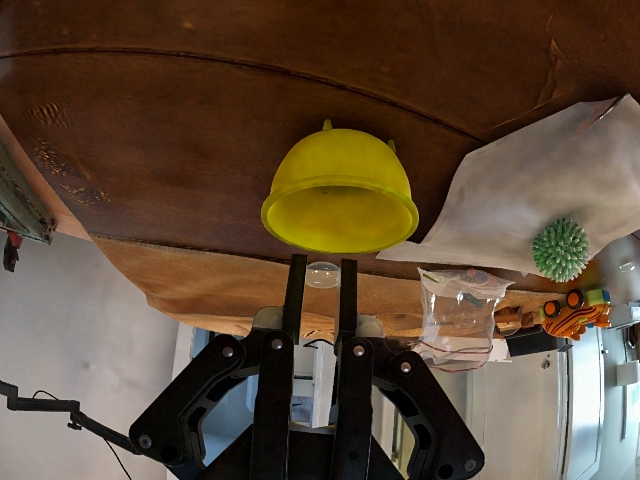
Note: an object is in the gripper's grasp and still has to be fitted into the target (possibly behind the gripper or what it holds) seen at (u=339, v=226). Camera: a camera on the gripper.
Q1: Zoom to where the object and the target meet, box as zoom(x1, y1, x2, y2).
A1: zoom(150, 100, 420, 370)
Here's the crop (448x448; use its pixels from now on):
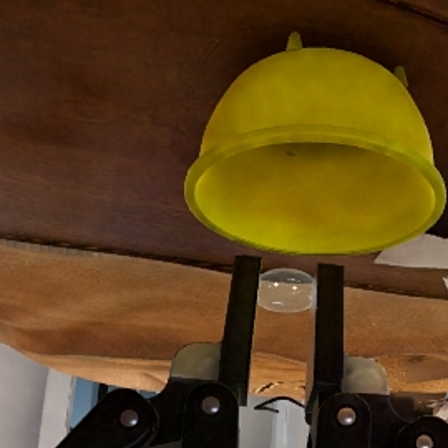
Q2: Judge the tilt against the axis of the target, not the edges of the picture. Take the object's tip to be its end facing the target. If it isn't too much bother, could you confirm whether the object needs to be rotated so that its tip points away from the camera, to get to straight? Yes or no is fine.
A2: No
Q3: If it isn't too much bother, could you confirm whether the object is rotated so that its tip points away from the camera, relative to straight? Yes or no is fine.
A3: Yes
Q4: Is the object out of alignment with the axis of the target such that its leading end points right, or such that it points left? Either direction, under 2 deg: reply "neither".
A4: neither
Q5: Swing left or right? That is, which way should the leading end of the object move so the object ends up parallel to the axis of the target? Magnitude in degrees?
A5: right, 1 deg
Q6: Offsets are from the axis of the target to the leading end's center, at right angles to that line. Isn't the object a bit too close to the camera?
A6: No
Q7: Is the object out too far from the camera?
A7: Yes
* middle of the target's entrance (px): x=314, y=210
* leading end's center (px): x=286, y=274
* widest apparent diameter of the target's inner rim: 240 px
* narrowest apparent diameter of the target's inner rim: 110 px
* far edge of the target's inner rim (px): x=310, y=254
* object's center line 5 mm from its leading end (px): x=285, y=290
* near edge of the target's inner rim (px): x=321, y=142
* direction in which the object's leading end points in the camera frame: [0.04, -0.83, 0.56]
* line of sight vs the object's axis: 61 deg
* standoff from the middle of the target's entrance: 3.9 mm
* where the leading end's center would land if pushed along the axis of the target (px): x=287, y=262
